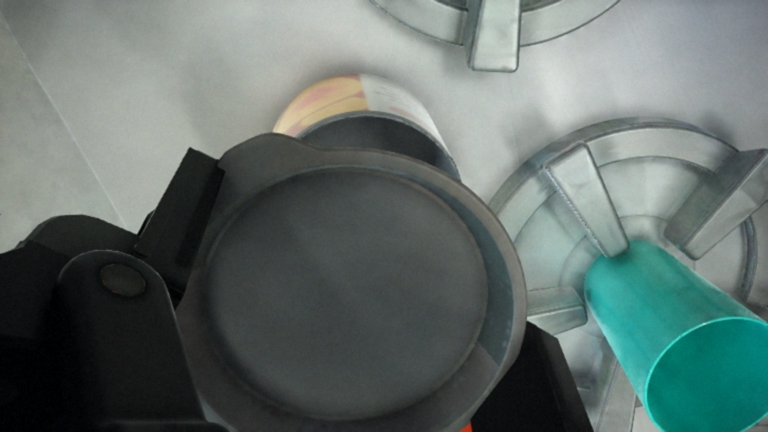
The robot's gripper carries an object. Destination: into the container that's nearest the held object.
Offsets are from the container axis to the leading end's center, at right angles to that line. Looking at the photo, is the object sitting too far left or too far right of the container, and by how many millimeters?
Too far left, 7.3 mm
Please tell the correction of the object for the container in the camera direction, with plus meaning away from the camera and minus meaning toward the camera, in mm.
+15.4 mm
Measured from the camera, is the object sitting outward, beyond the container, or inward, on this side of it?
Inward
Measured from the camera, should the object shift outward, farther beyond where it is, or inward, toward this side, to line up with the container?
Outward
